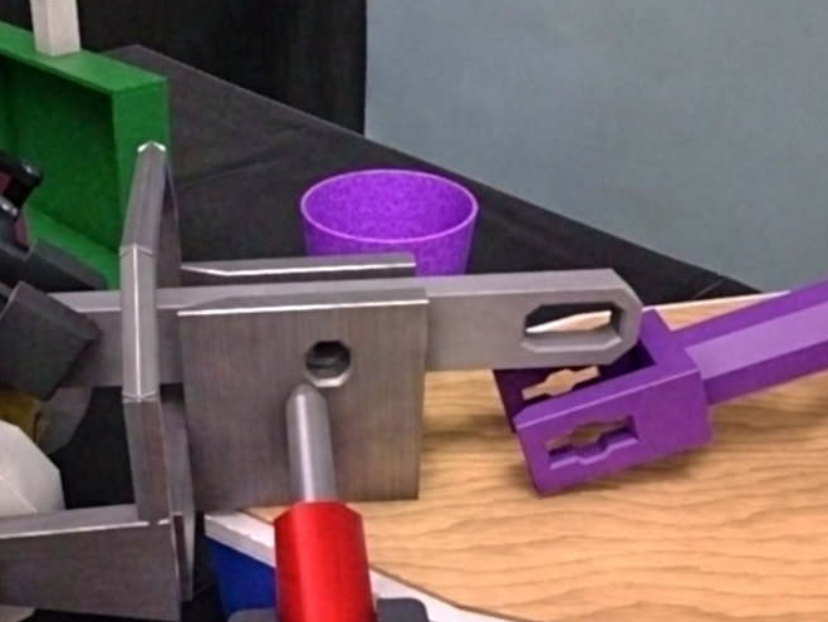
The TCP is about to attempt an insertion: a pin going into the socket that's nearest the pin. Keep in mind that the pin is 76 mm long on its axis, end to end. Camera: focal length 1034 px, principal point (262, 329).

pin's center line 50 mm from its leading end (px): (325, 608)
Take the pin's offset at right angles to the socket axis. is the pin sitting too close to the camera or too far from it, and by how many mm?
too far from the camera, 4.4 mm
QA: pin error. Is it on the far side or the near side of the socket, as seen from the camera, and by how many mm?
Far side, 4.4 mm
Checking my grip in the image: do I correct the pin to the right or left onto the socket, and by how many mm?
Right, 5.7 mm
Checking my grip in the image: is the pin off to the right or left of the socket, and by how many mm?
Left, 5.7 mm
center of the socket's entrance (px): (329, 362)
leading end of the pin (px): (304, 390)
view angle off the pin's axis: 48°
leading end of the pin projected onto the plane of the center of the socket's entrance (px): (303, 384)
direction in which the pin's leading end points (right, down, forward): [-0.04, -0.70, 0.71]
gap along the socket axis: 2.3 mm
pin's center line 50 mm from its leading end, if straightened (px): (324, 563)
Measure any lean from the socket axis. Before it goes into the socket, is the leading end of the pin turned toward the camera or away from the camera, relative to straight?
toward
